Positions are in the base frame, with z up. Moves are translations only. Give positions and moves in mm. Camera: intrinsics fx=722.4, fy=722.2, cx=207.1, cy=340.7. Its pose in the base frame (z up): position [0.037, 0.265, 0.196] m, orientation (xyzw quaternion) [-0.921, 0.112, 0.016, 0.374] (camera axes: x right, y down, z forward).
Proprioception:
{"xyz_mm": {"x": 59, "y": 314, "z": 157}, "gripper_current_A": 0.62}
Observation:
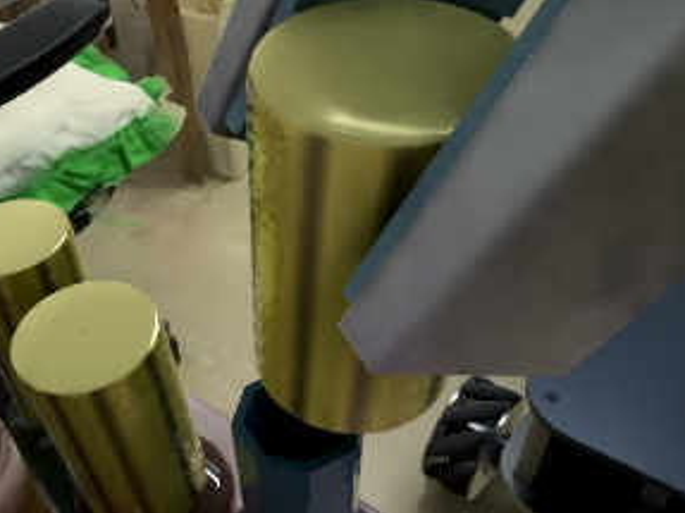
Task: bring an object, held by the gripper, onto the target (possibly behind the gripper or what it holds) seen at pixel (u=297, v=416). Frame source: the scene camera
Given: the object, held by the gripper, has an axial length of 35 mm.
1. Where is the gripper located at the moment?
{"x": 59, "y": 314, "z": 157}
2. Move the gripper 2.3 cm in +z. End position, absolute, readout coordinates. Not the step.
{"x": 59, "y": 314, "z": 180}
